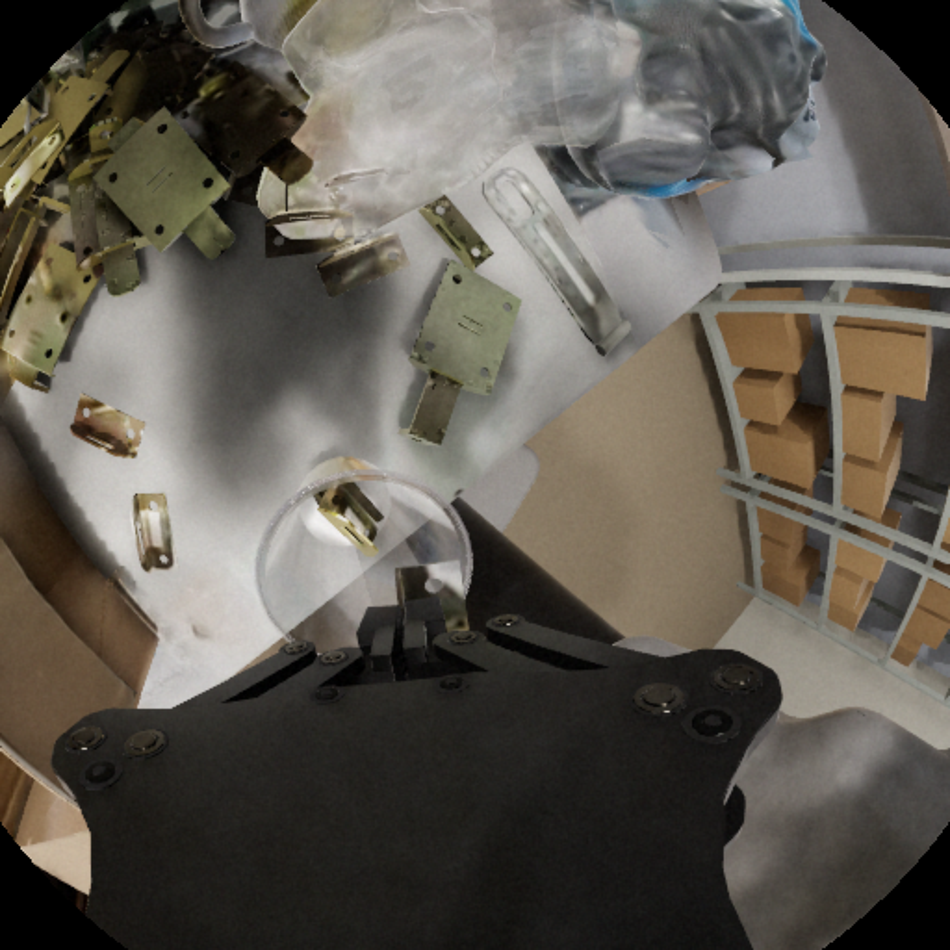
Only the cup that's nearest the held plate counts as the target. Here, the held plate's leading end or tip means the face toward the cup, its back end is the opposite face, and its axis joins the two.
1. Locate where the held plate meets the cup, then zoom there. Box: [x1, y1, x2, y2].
[110, 340, 630, 860]
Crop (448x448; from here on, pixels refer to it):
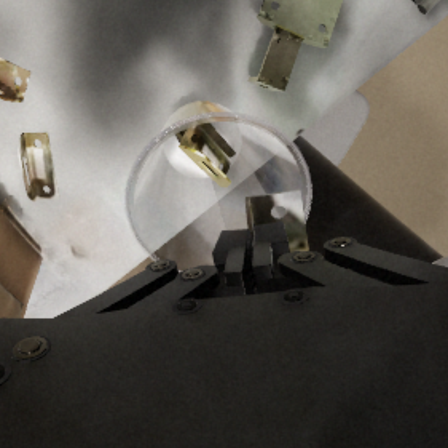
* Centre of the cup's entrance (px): (222, 207)
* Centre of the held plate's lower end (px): (282, 250)
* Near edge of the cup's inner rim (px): (188, 126)
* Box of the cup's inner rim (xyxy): [132, 120, 306, 276]
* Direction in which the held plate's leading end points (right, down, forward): [-0.15, -0.12, 0.98]
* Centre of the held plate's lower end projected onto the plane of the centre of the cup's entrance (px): (262, 212)

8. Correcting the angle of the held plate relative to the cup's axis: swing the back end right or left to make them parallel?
Right

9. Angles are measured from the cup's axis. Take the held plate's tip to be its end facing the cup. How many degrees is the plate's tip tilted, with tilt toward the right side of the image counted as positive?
10.9°

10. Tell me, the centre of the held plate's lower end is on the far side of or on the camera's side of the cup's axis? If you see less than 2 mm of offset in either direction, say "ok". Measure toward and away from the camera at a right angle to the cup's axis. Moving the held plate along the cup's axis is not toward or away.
Far side

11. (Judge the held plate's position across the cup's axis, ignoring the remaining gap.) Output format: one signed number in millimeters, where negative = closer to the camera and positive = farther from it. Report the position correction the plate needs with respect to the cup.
-8.5

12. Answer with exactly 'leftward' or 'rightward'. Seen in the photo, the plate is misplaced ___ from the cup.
rightward

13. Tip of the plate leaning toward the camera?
No

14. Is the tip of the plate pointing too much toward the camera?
No
